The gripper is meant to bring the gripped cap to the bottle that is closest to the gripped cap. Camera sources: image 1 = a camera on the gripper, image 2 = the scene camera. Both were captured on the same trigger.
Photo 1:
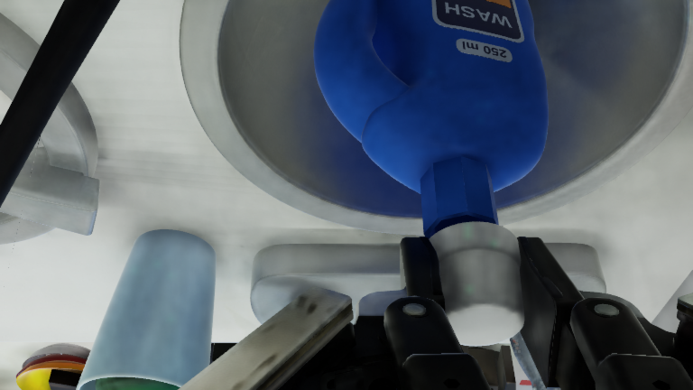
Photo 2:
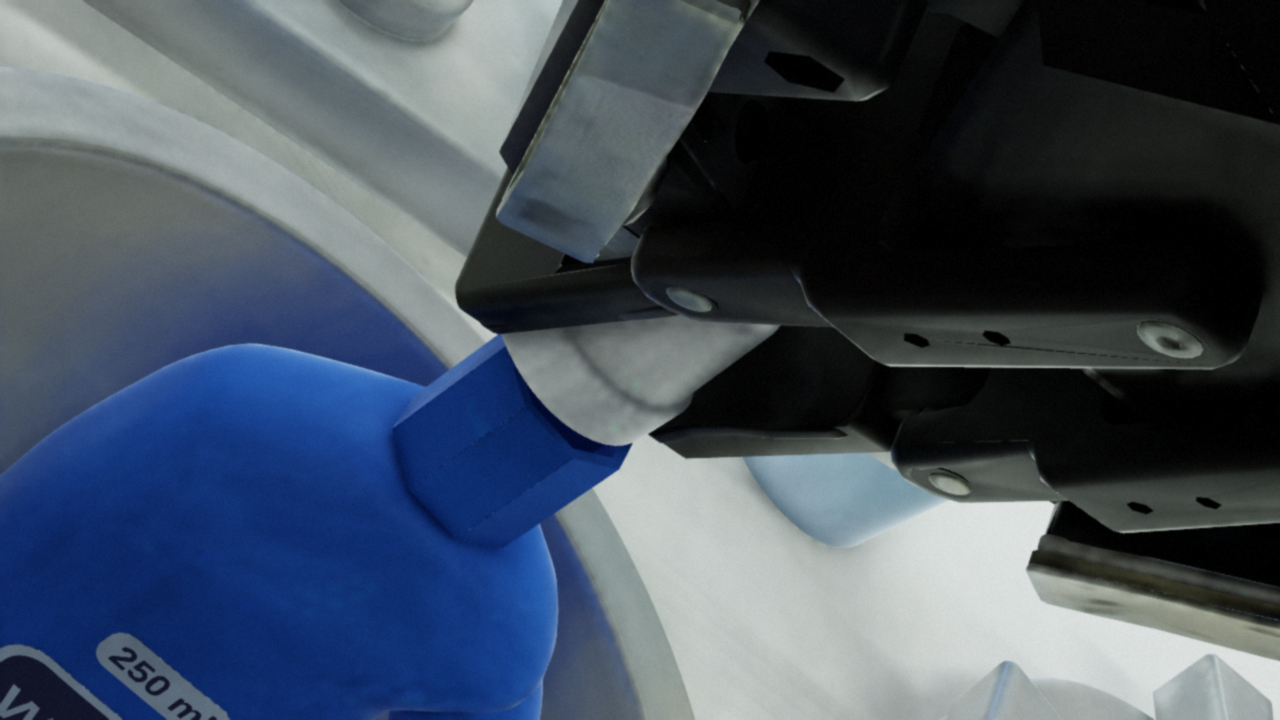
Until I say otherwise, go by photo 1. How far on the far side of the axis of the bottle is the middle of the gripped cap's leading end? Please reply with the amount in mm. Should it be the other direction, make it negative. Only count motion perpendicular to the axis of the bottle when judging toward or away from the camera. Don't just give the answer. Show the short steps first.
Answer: Photo 1: leading end at [470, 250], bottle at [461, 234]
Photo 2: leading end at [574, 345], bottle at [573, 390]
Let g be the gap along the axis, d the offset away from photo 1's camera, and s the offset to the right in photo 1
s ≈ 1.7 mm
In photo 1 it looks 4.5 mm out along the axis: 0.82 g + 0.57 d = 4.5
In photo 2 it looks -4.1 mm across the axis (down is positive): -0.75 d - 0.67 s = -4.1
Solving: g = 2.7 mm, d = 3.9 mm
Answer: 3.9
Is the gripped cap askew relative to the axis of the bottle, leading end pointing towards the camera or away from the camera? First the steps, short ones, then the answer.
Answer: If it were straight, the gripped cap would be seen about 57° from end-on
It's seen about 55° from end-on
Its rear end leans 57 - 55 = 2° towards the camera, so its leading end points away from the camera
Answer: away
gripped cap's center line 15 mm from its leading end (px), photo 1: [476, 298]
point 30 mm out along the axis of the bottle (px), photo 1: [474, 338]
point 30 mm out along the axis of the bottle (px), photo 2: [771, 251]
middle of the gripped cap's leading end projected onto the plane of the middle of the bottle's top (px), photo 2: [557, 357]
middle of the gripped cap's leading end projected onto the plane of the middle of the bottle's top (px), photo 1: [469, 241]
